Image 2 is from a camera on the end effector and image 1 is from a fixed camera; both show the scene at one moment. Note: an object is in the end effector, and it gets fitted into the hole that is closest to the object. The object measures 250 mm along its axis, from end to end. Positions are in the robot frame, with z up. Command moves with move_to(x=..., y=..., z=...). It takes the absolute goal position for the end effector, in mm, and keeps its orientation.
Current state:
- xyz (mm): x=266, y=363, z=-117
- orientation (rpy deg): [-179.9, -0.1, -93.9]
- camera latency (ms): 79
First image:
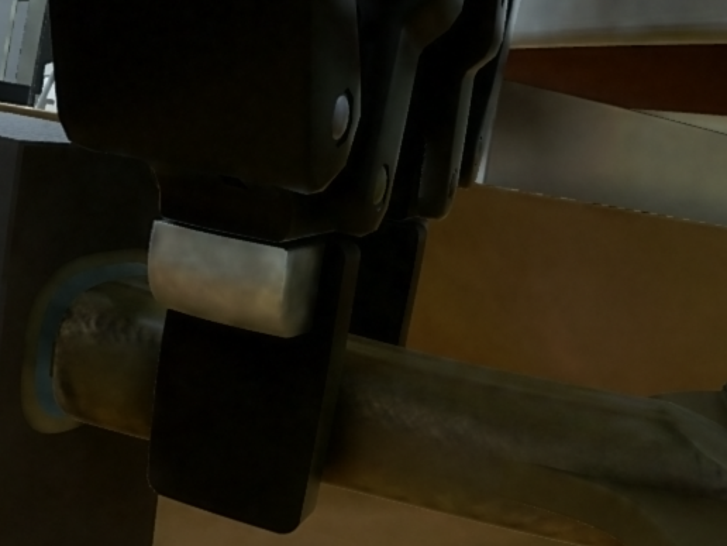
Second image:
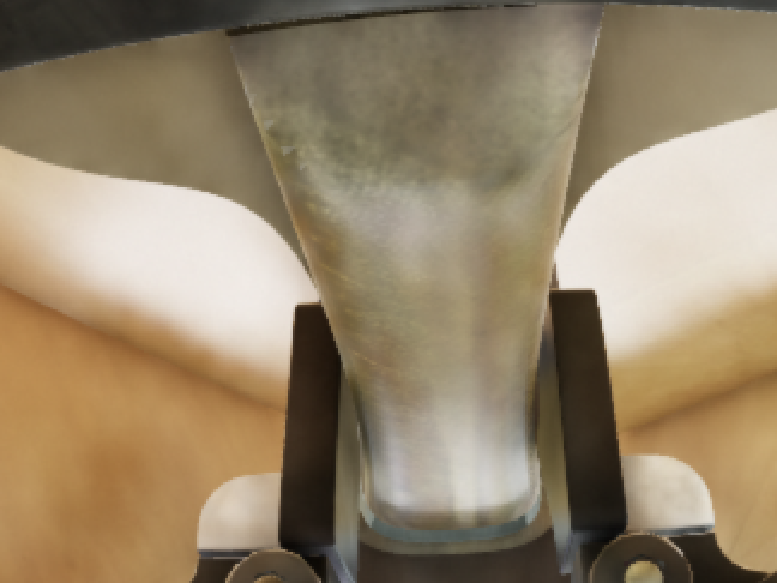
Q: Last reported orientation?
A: [-179.9, -0.1, -93.9]
